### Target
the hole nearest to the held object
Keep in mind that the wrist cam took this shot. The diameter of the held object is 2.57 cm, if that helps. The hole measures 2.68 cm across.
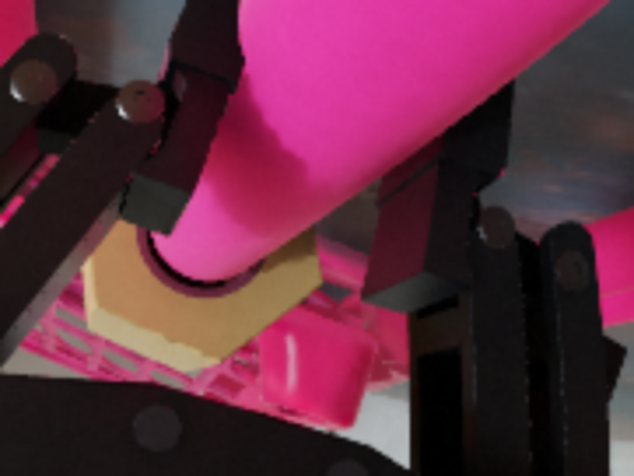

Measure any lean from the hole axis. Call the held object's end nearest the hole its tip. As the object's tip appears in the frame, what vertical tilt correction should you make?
Tip tilted down
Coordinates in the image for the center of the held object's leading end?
[208, 224]
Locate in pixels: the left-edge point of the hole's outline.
[145, 228]
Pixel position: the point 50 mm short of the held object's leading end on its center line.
[258, 164]
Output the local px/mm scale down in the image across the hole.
4.3
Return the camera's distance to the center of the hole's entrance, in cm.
17.4 cm
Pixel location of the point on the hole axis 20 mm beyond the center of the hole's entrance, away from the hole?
[221, 209]
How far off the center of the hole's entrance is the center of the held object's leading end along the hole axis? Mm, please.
Unclear from this far: about 0 to 11 mm. A closer look would help.
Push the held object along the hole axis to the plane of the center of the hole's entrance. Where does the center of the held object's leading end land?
[205, 228]
